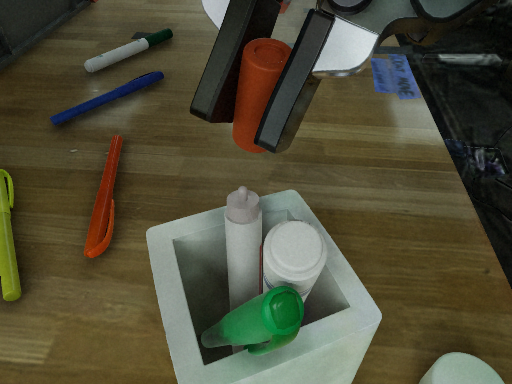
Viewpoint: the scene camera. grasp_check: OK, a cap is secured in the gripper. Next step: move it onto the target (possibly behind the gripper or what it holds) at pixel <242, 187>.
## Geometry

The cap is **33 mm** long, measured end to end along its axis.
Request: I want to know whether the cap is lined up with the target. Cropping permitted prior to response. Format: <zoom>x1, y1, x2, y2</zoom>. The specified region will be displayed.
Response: <zoom>170, 30, 380, 240</zoom>
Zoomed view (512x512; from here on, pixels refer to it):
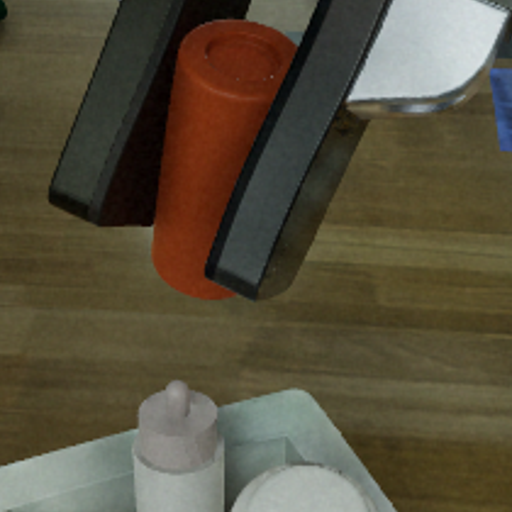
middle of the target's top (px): [177, 384]
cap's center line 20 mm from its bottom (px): [227, 146]
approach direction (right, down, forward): [0.00, 0.72, 0.69]
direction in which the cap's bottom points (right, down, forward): [-0.13, 0.56, 0.82]
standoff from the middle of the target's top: 16.8 mm
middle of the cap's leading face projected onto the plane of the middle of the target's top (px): [207, 348]
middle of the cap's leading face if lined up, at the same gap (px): [174, 293]
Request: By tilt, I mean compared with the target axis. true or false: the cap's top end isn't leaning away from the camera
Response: true
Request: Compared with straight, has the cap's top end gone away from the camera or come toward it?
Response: Toward
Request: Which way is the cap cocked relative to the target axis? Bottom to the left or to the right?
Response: left
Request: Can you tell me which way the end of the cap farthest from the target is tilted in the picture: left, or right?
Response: Right
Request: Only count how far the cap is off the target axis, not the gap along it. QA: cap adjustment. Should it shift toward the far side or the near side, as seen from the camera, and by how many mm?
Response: Near side, 8.1 mm
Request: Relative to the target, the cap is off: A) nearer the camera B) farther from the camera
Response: B
